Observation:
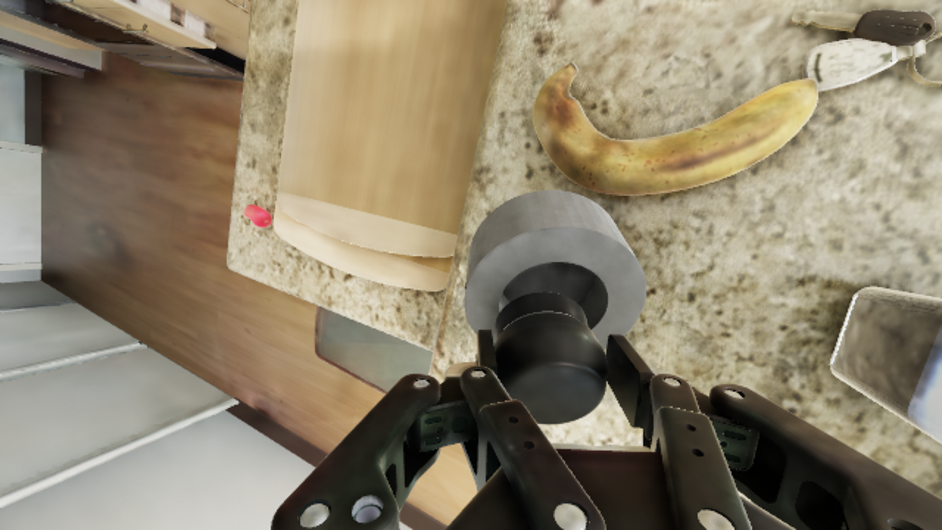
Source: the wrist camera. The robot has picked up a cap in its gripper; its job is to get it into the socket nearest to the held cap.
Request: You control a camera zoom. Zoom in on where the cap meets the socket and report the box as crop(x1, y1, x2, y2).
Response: crop(400, 190, 670, 460)
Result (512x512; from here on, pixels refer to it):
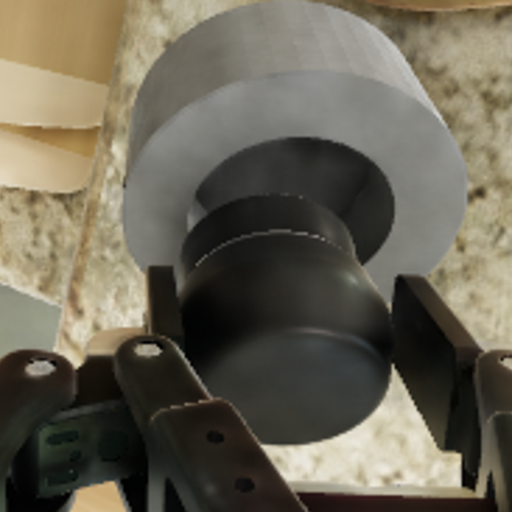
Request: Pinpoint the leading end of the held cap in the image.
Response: (265, 261)
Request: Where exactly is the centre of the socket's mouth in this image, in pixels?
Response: (289, 221)
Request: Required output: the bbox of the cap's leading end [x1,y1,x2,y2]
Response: [179, 193, 353, 320]
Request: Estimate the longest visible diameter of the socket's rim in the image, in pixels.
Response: 208 px
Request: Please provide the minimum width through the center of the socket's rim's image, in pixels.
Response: 153 px
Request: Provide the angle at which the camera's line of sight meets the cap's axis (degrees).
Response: 44°
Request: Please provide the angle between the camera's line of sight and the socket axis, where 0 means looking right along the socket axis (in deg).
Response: 42°
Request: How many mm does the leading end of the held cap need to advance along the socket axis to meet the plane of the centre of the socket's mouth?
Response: 8.8 mm
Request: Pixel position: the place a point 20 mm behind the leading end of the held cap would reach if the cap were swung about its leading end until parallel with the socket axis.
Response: (274, 317)
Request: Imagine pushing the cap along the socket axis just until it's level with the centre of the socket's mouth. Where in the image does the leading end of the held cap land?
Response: (262, 239)
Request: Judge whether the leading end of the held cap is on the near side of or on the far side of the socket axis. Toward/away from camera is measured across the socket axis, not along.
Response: far side
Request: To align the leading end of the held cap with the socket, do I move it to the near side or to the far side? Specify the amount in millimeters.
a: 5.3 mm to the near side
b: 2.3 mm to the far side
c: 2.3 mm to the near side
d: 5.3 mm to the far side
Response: a
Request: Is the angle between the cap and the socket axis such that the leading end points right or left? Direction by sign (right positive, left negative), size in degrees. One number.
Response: -1
